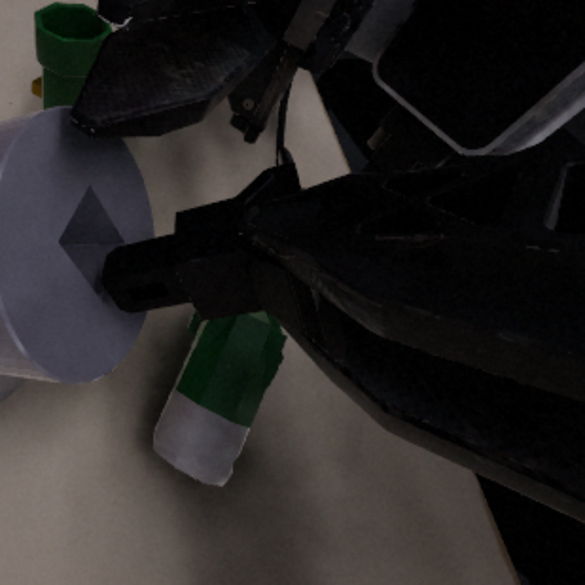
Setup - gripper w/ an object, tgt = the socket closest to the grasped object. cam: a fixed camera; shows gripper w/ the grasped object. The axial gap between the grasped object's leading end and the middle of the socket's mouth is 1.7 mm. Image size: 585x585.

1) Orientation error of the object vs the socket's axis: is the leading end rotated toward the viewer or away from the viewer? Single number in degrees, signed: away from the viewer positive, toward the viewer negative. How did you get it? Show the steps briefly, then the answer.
If it were straight, the object would be seen about 57° from end-on
It's seen about 66° from end-on
Its tail end leans 66 - 57 = 9° away from the viewer, so its leading end points toward the viewer
Answer: -9

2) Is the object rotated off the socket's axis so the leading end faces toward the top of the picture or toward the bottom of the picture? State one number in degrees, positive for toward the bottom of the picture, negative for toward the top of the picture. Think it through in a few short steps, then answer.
Leading end at (112,282)
30 mm back along its center line: (243,254)
If it were straight, that would be at (243,282)
The difference has a component of 27.3 px toward the top of the picture
At about 5.07 px/mm, that's 27.3 / 5.07 = 5.4 mm
Its tail end leans asin(5.4 / 30) = 10° that way, so its leading end points toward the bottom of the picture
Answer: 10

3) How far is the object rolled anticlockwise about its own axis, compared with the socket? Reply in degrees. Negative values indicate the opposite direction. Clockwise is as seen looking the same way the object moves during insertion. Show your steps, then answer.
Across its leading end, its midline runs from (101,266) to (122,297)
Matched to the socket, that would run from (101,267) to (122,297)
So it's rolled about 2° clockwise
Answer: -2

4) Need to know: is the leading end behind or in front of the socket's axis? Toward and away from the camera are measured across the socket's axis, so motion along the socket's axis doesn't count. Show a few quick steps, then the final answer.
Leading end at (112,282), socket at (95,242)
Gap along the axis ≈ 1.7 mm
Pushed straight in, it lands at (105,282)
Its miss has a component of 9.7 px away from the viewer
Scale that way ≈ 2.48 px/mm
Offset = 9.7 / 2.48 = 3.9 mm
Answer: behind

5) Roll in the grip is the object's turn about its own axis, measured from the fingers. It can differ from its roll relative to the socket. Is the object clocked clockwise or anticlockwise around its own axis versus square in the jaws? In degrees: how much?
anticlockwise, 1 degree

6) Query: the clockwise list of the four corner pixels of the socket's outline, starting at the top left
(89,184), (124,242), (100,299), (57,241)

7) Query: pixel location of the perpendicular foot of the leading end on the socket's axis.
(101,242)
